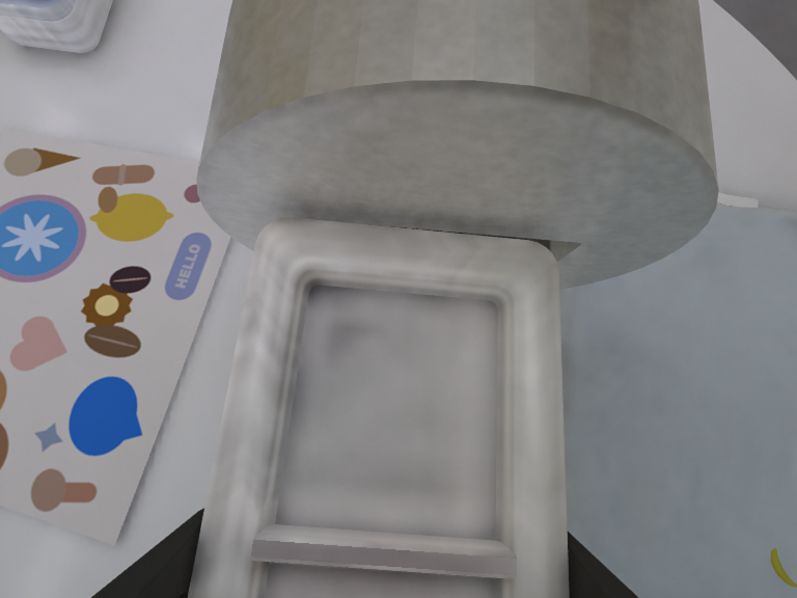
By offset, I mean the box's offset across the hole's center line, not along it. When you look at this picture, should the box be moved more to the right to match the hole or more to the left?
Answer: right

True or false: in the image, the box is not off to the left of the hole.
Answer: False

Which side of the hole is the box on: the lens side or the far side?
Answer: the lens side

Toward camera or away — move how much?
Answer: 11.8 mm away from the camera.

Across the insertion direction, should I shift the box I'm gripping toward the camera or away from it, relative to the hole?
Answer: I should shift it away from the camera.

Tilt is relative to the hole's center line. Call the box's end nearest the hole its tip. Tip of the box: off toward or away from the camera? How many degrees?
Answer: Away, 3°

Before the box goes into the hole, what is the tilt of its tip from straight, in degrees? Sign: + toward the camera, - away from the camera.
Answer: -3°

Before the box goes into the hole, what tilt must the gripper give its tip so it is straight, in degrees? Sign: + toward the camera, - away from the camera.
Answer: +3°
